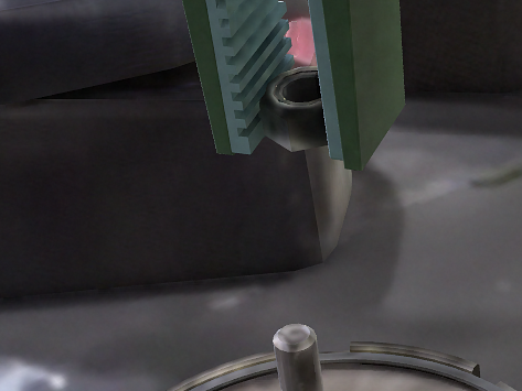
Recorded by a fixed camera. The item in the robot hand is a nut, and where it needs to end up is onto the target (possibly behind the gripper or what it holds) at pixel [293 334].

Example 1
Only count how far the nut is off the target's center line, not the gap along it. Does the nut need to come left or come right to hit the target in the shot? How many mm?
Left, 9.4 mm
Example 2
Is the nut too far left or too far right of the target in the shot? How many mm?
Right, 9.4 mm
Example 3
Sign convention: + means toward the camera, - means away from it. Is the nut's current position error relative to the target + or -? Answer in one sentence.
The error is +.
